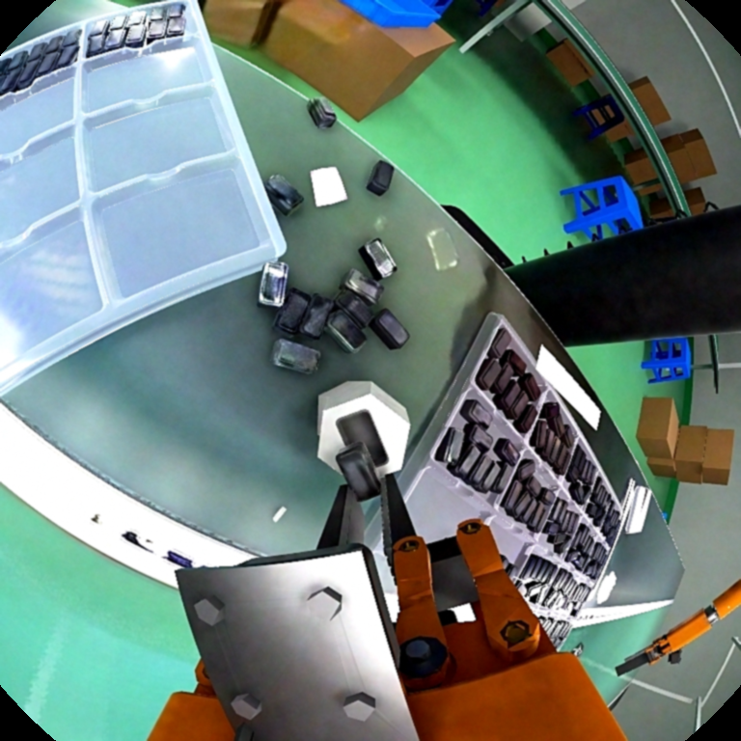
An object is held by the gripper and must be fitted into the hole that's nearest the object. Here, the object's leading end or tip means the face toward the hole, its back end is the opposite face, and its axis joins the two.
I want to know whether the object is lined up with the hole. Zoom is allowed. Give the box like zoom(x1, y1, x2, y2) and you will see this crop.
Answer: zoom(270, 370, 420, 520)
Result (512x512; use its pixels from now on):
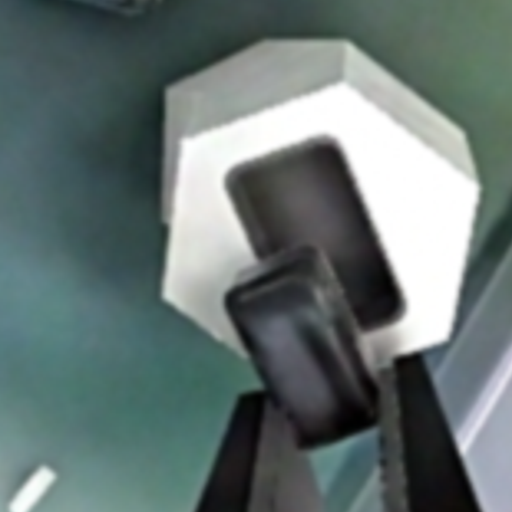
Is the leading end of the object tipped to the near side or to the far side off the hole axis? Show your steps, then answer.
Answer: If it were straight, the object would be seen about 27° from end-on
It's seen about 18° from end-on
Its back end leans 27 - 18 = 9° to the near side, so its leading end points to the far side
Answer: far side
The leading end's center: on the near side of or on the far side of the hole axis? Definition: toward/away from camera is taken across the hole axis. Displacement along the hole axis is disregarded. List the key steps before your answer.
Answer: Leading end at (309, 335), hole at (317, 246)
Gap along the axis ≈ 2.9 mm
Pushed straight in, it lands at (310, 326)
Its miss has a component of 80.7 px to the far side
Scale that way ≈ 6.01 px/mm
Offset = 80.7 / 6.01 = 13.4 mm
Answer: far side
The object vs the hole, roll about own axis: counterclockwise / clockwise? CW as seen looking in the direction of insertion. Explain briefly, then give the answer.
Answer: Across its leading end, its midline runs from (265, 353) to (354, 316)
Matched to the hole, that would run from (264, 351) to (355, 319)
So it's rolled about 3° counterclockwise
Answer: counterclockwise
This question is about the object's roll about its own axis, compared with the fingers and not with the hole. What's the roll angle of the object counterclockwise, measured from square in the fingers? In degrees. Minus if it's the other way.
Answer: 9
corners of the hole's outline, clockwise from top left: (225, 177), (334, 138), (406, 311), (301, 346)
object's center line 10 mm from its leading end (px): (306, 356)
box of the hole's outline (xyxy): [225, 138, 406, 346]
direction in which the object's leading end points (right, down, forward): [0.02, -0.02, 1.00]
